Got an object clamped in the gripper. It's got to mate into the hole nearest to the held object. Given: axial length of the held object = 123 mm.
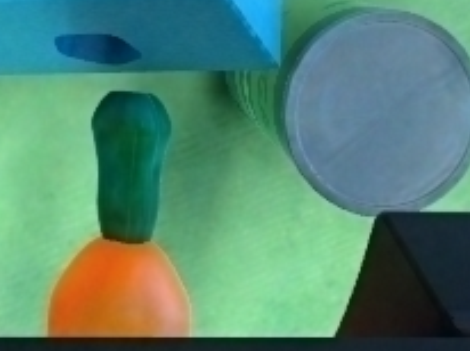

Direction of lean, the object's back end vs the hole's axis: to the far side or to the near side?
far side
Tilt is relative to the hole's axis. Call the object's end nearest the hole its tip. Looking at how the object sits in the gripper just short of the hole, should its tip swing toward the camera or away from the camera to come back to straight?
Its tip should swing 15° away from the camera.
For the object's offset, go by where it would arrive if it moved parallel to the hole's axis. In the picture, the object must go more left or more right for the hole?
More left
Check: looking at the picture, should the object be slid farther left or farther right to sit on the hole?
Farther left
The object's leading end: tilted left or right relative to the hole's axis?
left
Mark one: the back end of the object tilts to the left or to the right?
right
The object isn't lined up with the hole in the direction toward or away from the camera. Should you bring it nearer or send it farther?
Nearer
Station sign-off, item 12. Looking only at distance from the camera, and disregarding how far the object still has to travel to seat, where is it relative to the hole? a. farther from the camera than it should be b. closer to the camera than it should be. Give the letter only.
a
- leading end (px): [132, 91]
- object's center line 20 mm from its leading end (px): [127, 187]
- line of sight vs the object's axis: 89 deg
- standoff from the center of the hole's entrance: 6 mm
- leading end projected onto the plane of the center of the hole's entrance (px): [135, 65]
